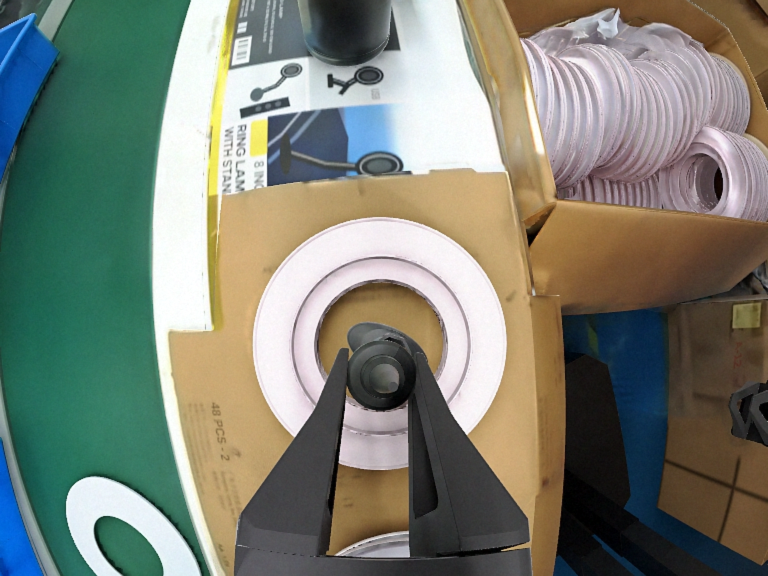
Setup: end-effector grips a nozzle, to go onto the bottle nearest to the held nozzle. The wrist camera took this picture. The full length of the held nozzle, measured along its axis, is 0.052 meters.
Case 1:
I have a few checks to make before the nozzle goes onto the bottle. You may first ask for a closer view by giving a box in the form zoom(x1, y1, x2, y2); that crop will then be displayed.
zoom(330, 300, 450, 420)
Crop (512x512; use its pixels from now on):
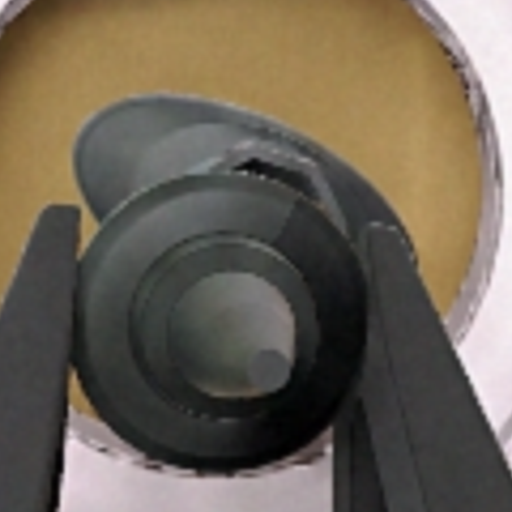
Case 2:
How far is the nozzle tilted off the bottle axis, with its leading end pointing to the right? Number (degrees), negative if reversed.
-2
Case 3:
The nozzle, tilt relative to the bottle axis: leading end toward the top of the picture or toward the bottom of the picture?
down
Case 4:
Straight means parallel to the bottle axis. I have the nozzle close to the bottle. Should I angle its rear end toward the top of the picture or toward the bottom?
Bottom
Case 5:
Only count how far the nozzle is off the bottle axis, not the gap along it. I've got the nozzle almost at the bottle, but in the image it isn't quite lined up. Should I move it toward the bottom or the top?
top
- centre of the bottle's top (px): (259, 233)
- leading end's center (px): (208, 311)
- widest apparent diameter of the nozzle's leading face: 278 px
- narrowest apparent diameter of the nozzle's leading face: 272 px
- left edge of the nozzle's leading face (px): (69, 312)
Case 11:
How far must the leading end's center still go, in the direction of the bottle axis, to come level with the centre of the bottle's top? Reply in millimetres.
Hard to tell from nearly end-on: roughly 28 to 47 mm. A side view would help.
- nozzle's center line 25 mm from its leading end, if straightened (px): (221, 359)
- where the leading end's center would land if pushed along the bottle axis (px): (196, 265)
